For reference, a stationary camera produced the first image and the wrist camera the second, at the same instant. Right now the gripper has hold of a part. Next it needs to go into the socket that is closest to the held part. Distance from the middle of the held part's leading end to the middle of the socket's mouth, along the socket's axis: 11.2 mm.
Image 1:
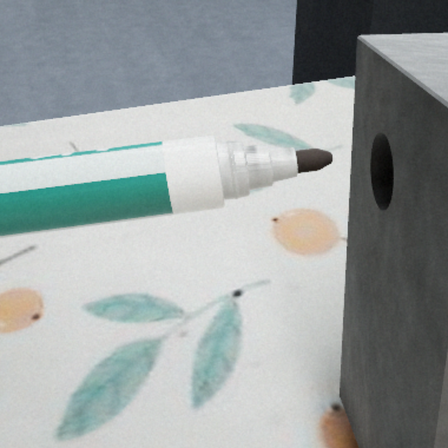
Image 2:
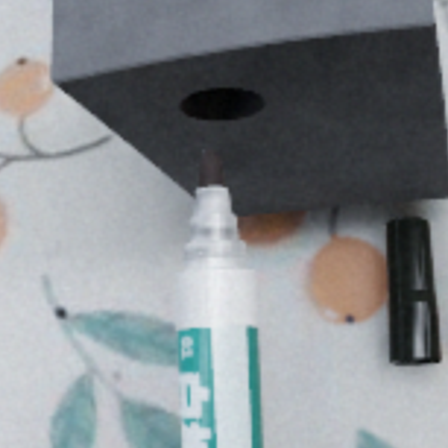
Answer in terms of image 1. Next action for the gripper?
Tilt the part's back end 4 degrees up in the image and 3 degrees toward the camera, pivoting on its leading end. Shift the part 3.9 mm down in the image and 0.6 mm toward the camera. Then guide it straight in.
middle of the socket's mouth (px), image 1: [381, 171]
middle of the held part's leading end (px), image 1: [332, 157]
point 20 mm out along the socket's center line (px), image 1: [295, 177]
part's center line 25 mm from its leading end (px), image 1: [222, 171]
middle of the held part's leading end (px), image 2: [210, 149]
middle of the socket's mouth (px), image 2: [222, 105]
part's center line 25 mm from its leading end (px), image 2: [215, 269]
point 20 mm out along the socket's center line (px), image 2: [226, 193]
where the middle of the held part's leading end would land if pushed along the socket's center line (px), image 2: [208, 100]
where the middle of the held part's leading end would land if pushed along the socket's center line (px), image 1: [380, 154]

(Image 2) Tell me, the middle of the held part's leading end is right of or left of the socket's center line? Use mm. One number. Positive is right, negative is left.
-2.9

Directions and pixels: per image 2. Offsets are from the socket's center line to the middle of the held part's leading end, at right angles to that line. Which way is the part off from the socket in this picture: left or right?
left
